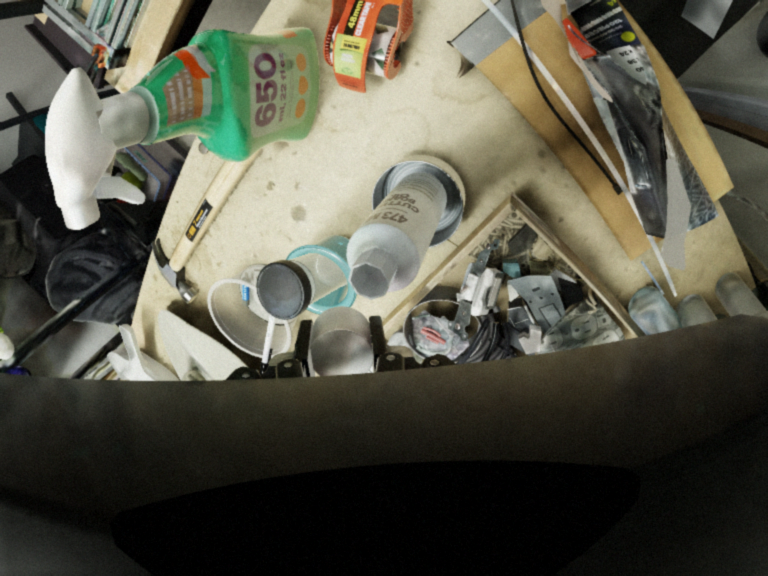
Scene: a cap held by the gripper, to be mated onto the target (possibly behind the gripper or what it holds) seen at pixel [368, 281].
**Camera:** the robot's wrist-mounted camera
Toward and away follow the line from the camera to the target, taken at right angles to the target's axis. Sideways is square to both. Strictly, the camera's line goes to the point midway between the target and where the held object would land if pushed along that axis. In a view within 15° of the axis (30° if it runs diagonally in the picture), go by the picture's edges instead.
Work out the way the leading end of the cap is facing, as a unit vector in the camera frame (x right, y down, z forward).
[-0.09, -0.39, 0.91]
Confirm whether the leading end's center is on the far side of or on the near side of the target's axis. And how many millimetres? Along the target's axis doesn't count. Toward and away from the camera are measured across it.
11 mm to the far side
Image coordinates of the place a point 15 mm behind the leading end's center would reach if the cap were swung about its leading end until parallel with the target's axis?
(331, 349)
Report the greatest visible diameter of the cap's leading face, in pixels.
58
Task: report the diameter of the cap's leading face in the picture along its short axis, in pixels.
50
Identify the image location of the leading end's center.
(341, 332)
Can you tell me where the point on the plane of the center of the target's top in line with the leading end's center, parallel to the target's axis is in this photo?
(364, 295)
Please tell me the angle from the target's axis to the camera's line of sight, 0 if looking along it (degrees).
36
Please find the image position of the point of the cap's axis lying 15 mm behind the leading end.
(341, 346)
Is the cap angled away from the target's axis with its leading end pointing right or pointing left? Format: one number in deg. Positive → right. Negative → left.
-14
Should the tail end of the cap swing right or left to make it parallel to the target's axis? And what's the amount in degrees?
14° left
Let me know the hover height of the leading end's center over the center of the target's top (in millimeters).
39
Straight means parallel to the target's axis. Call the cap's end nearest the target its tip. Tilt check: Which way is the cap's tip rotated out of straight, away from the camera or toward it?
The tip is rotated 18° away from the camera.
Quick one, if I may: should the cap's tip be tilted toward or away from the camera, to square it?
Toward
